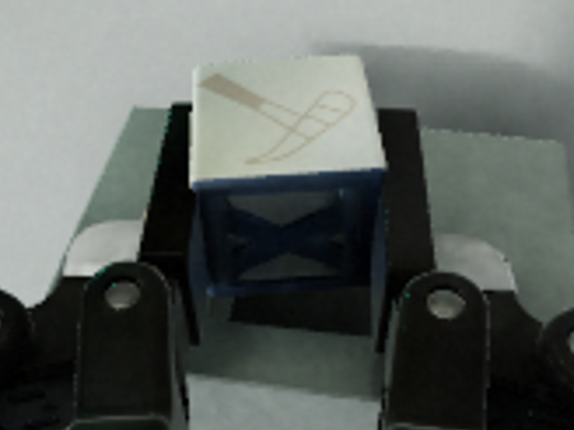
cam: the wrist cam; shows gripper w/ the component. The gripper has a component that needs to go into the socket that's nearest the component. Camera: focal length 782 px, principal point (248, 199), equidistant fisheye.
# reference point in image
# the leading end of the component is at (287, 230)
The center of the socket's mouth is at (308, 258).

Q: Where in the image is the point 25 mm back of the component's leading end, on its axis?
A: (284, 130)
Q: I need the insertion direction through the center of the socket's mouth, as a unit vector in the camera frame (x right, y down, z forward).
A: [0.06, 0.70, 0.71]
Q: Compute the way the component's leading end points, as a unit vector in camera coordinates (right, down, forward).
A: [0.05, 0.69, 0.72]
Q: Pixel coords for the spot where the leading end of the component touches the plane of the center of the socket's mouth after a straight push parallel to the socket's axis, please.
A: (287, 237)
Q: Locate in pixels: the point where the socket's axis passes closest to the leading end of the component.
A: (308, 251)
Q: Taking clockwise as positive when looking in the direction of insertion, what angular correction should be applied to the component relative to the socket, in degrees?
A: 13°
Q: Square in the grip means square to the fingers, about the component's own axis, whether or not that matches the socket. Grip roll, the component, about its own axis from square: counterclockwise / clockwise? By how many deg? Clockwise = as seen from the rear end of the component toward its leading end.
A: Counterclockwise, 6 deg
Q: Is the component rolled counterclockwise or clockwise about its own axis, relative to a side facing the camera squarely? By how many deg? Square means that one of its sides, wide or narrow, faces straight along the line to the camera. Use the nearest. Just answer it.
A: Counterclockwise, 3 deg
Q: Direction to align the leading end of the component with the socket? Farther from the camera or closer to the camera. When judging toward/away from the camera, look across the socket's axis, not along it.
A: Closer
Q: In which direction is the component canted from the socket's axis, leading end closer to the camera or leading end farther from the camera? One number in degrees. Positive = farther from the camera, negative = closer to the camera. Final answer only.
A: 0
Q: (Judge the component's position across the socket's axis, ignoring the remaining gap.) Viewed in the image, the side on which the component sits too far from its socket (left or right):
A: Left
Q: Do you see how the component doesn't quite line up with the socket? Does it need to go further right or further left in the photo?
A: It needs to go further right.
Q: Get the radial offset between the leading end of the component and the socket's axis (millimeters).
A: 6.6 mm
